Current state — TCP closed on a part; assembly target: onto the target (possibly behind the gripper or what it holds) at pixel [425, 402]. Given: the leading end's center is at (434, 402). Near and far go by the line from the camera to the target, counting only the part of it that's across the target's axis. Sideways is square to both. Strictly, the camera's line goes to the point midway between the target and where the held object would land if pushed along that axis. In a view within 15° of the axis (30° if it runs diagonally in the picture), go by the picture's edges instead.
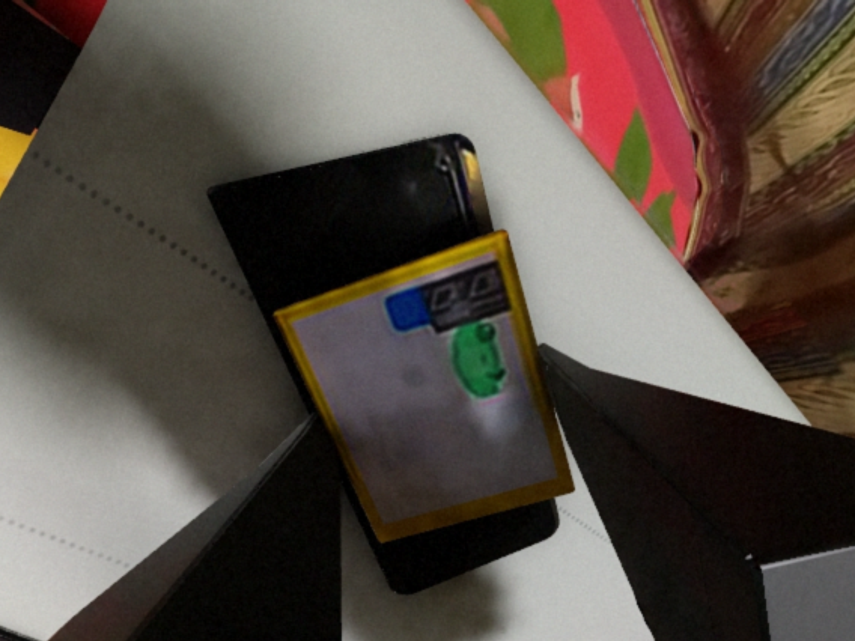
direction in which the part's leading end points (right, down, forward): [0.03, -0.31, 0.95]
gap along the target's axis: 12.6 mm
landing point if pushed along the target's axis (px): (427, 386)
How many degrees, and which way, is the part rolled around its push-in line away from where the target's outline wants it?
2° counterclockwise.
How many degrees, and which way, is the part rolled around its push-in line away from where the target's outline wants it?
2° counterclockwise.
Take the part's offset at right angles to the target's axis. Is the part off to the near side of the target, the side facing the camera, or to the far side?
near
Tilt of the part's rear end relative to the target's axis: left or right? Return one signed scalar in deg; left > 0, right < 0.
13
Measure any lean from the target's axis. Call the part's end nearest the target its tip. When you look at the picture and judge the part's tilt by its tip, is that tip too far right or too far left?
The tip is too far right.
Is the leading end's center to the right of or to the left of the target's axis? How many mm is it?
right, 2.6 mm
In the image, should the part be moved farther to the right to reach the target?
No
